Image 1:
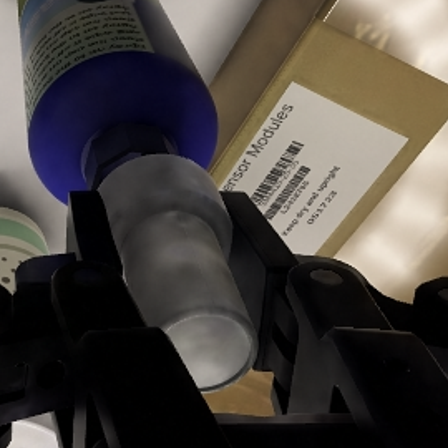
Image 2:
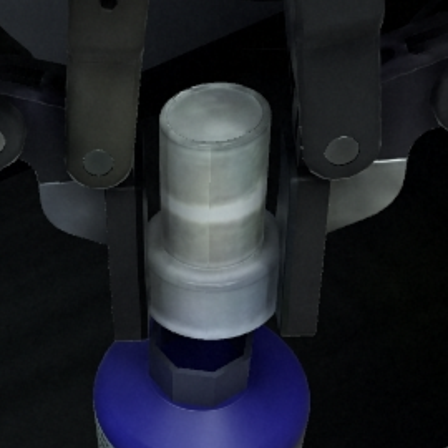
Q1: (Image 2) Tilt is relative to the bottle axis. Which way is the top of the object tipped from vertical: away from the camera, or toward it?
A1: away
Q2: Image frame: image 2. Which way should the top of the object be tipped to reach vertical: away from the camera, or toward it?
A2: toward
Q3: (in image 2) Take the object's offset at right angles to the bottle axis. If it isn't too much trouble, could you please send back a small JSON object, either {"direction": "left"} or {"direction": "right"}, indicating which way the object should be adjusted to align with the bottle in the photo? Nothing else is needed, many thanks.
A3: {"direction": "left"}
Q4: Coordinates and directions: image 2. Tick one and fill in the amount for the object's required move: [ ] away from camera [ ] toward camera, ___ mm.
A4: Toward camera, 2.7 mm
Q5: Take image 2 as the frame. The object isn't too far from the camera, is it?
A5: Yes, it is.
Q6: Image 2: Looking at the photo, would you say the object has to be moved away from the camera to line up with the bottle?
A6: No
